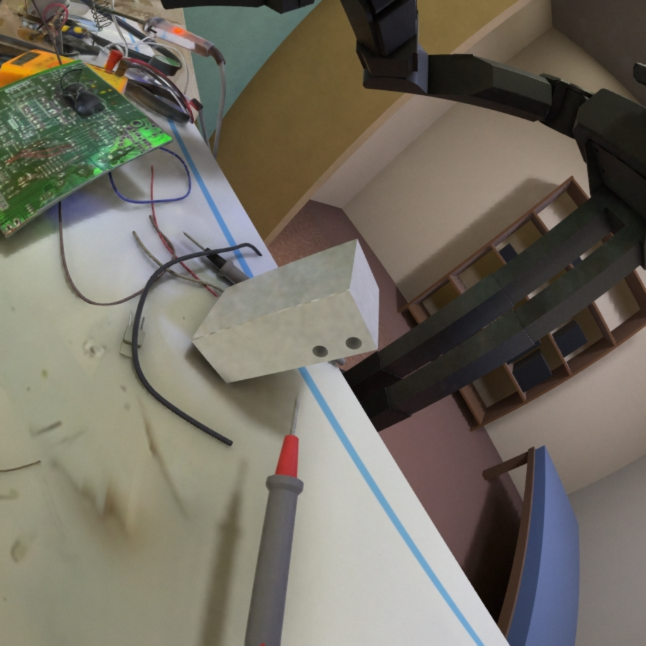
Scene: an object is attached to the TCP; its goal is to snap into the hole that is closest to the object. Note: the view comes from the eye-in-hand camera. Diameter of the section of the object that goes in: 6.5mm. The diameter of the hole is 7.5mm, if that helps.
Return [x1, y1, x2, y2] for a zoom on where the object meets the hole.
[220, 320, 370, 470]
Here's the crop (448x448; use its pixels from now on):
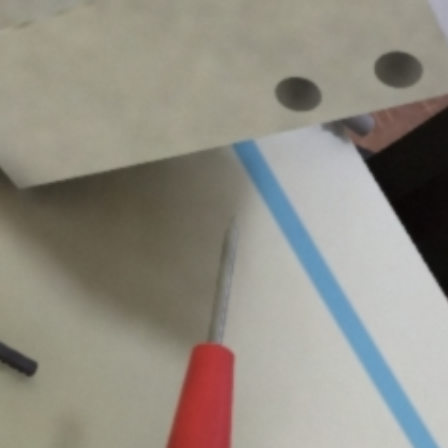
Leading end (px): (234, 213)
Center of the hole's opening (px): (298, 94)
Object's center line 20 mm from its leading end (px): (214, 338)
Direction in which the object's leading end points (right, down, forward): [0.09, -0.69, 0.72]
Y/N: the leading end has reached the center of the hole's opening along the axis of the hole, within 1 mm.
No
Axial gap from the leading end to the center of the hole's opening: 24.6 mm
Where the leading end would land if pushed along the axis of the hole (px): (265, 96)
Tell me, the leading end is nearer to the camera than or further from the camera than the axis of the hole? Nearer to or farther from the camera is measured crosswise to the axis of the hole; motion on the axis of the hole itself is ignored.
Further
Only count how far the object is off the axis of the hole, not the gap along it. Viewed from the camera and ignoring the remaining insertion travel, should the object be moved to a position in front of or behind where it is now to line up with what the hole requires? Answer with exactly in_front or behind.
in_front
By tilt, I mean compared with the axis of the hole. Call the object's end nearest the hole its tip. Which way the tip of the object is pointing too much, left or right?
It points too much to the left.
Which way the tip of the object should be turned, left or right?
It should be turned to the right.
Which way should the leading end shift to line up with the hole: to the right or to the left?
Right
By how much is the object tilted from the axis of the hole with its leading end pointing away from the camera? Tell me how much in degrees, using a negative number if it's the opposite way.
-5
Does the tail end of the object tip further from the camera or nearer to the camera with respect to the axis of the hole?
Further
